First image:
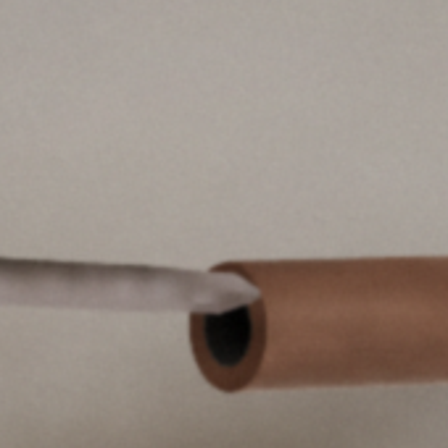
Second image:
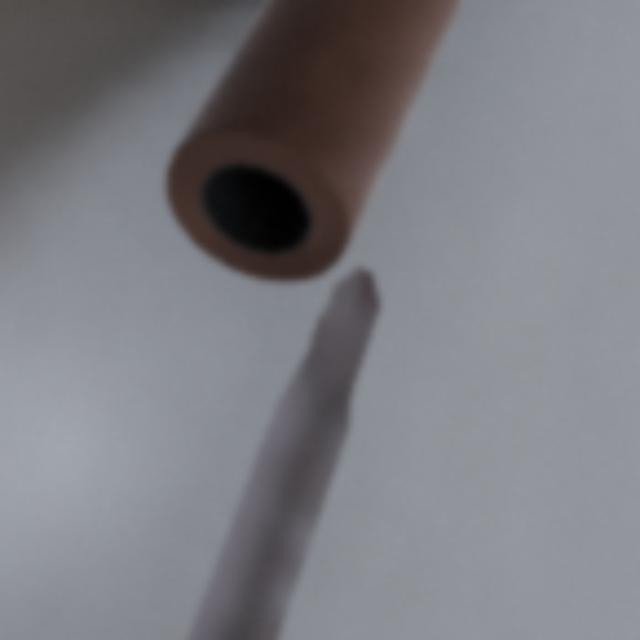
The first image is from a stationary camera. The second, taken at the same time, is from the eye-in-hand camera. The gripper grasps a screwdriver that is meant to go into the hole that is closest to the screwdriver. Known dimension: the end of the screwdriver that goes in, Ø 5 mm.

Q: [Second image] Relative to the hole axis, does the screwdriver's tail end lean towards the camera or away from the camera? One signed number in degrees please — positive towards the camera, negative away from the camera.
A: 3
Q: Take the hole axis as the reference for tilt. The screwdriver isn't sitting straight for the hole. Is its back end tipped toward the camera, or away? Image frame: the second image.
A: Toward
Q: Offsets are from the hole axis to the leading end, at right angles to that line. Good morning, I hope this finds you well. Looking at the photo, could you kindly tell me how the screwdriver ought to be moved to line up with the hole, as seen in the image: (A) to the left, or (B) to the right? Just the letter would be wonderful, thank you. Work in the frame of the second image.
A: A
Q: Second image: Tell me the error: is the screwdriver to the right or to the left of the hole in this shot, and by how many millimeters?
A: To the right, 8.8 millimeters
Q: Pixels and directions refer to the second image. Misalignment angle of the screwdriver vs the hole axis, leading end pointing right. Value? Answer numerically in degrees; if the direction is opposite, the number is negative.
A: -3
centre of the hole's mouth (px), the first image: (227, 327)
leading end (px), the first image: (258, 295)
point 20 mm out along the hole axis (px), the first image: (75, 332)
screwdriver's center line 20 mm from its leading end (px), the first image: (109, 288)
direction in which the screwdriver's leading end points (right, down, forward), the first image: [0.79, 0.03, 0.62]
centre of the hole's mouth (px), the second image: (255, 209)
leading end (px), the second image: (363, 272)
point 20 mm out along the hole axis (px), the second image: (149, 412)
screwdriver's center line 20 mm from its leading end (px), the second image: (286, 487)
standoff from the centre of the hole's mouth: 2.0 mm
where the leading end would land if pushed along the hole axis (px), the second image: (372, 253)
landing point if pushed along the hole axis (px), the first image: (273, 294)
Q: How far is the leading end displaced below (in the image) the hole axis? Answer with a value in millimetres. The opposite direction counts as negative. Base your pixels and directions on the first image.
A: -3.3
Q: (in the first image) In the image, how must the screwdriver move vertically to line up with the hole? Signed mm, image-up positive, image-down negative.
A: -3.3 mm
